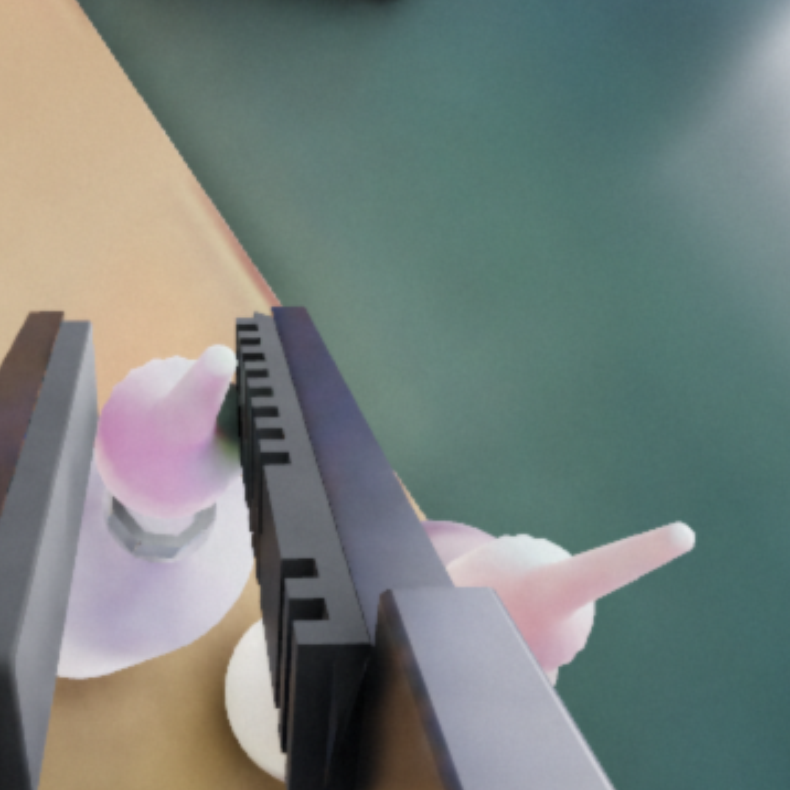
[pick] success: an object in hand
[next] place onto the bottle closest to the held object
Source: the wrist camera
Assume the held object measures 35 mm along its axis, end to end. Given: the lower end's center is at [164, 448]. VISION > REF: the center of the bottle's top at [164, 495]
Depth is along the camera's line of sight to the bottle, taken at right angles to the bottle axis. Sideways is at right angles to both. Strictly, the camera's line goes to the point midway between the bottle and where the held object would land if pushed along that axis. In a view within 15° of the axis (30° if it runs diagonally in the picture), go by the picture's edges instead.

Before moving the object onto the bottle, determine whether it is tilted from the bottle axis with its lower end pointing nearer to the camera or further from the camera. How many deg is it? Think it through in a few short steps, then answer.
If it were straight, the object would be seen about 20° from end-on
It's seen about 13° from end-on
Its rear end leans 20 - 13 = 7° nearer to the camera, so its lower end points further from the camera
=> 7 degrees further
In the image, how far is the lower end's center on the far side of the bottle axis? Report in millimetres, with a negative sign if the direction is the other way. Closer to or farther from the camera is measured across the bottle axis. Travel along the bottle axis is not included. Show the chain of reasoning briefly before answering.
Lower end at [164, 448], bottle at [164, 495]
Gap along the axis ≈ 2.2 mm
Pushed straight on, it lands at [162, 454]
Its miss has a component of 36.1 px further from the camera
Scale that way ≈ 8.1 px/mm
Offset = 36.1 / 8.1 = 4.5 mm
=> 4.5
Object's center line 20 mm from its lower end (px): [188, 406]
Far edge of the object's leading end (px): [194, 386]
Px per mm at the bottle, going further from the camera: 8.2
